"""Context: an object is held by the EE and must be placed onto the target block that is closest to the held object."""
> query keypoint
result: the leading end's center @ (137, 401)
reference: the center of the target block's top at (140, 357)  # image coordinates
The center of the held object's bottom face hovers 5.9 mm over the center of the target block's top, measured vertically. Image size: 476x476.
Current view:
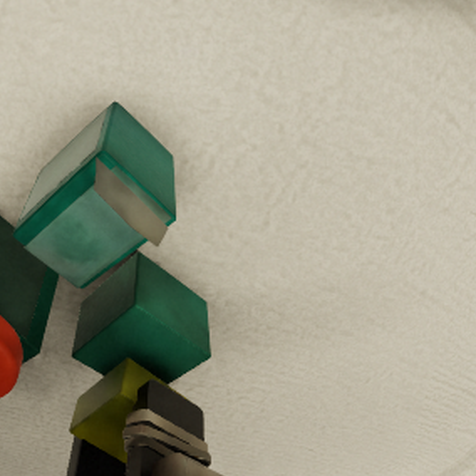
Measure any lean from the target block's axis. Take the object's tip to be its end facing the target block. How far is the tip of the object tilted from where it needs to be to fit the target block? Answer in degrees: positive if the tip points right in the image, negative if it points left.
+4°

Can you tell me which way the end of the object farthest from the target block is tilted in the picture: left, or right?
Left

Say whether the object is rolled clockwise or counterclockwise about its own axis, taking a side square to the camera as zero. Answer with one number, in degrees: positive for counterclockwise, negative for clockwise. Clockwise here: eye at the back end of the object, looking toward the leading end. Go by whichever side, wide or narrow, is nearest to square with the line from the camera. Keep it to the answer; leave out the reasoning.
-34

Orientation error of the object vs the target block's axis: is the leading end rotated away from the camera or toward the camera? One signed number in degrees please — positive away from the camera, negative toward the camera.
+7

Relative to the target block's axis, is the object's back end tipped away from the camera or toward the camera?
Toward

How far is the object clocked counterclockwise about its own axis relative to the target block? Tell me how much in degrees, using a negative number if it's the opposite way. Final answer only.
+2

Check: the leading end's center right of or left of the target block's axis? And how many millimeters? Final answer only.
Left, 0.2 mm

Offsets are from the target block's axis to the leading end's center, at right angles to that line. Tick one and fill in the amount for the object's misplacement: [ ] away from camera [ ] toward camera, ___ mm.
Away from camera, 14.8 mm

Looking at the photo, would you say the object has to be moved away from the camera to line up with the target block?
No
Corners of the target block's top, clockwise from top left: (69, 357), (134, 304), (213, 358), (144, 400)
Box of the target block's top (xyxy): [69, 304, 213, 400]
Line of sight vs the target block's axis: 49 degrees
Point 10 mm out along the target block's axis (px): (138, 383)
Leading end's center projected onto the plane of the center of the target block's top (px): (138, 387)
